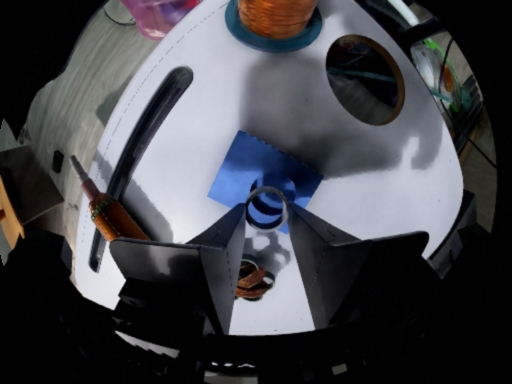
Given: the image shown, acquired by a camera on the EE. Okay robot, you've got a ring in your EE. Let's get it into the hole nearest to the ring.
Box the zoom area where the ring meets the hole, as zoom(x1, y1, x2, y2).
zoom(230, 150, 330, 250)
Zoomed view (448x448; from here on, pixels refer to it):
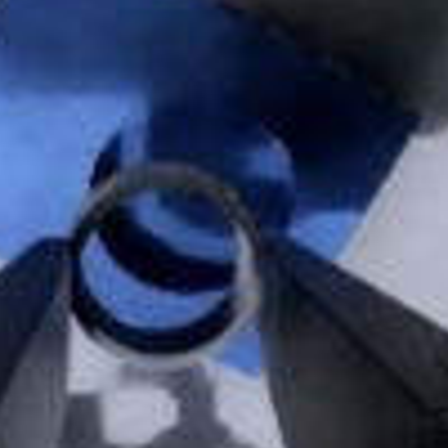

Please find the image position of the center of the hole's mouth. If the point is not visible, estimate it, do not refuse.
[192, 200]

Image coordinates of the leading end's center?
[160, 254]

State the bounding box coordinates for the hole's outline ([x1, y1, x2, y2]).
[89, 97, 294, 294]

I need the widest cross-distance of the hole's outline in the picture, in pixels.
206 px

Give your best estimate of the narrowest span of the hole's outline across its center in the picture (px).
194 px

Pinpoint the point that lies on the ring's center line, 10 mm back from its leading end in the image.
[166, 274]

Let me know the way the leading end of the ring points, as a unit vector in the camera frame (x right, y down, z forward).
[-0.02, -0.20, 0.98]

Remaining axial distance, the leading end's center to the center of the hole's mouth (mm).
7.8 mm

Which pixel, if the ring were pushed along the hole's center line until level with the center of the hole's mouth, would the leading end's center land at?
[158, 234]

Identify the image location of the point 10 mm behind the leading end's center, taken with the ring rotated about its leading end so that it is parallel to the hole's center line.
[164, 282]

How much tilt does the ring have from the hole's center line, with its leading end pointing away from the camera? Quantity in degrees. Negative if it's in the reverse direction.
6

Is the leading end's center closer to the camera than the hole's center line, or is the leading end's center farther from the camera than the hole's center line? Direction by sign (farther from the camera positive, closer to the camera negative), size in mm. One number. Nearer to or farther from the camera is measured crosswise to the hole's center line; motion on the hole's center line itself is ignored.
4.5

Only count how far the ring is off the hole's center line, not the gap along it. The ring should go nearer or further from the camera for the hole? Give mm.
Nearer, 4.5 mm.

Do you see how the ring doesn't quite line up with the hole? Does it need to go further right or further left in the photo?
It needs to go further right.

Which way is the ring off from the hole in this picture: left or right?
left

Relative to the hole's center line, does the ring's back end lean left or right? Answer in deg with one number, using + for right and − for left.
3
